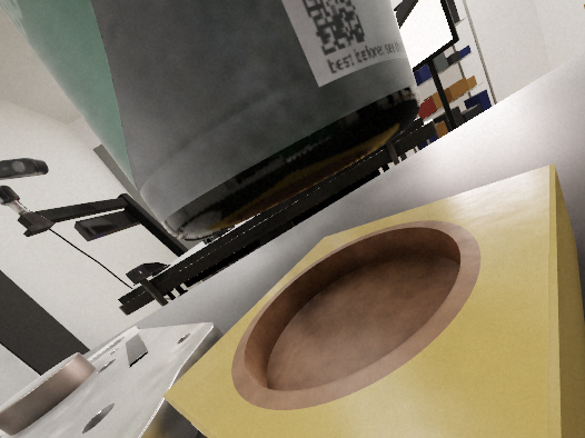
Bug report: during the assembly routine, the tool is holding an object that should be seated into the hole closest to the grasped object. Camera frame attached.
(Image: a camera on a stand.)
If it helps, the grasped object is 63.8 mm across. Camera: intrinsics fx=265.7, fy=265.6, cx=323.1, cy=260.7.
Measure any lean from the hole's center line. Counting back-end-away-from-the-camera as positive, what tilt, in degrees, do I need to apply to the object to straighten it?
2 degrees
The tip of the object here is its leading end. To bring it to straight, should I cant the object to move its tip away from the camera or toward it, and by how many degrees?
Tip toward the camera, 2°
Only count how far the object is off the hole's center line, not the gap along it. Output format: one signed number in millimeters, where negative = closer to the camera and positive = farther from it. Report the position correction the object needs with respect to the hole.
1.2
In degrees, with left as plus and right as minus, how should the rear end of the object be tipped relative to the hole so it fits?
+4°
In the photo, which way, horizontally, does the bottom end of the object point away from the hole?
Left
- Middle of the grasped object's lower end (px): (299, 183)
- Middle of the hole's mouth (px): (340, 289)
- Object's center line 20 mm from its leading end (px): (257, 102)
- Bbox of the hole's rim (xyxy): [244, 227, 460, 390]
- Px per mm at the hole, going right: 3.4
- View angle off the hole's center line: 65 deg
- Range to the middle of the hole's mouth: 8.0 cm
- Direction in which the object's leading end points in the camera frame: [0.45, 0.83, 0.34]
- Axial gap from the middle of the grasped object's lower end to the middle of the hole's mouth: 31.8 mm
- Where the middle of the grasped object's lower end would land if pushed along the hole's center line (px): (357, 280)
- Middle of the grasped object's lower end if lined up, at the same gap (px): (280, 195)
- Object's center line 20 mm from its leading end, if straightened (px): (253, 106)
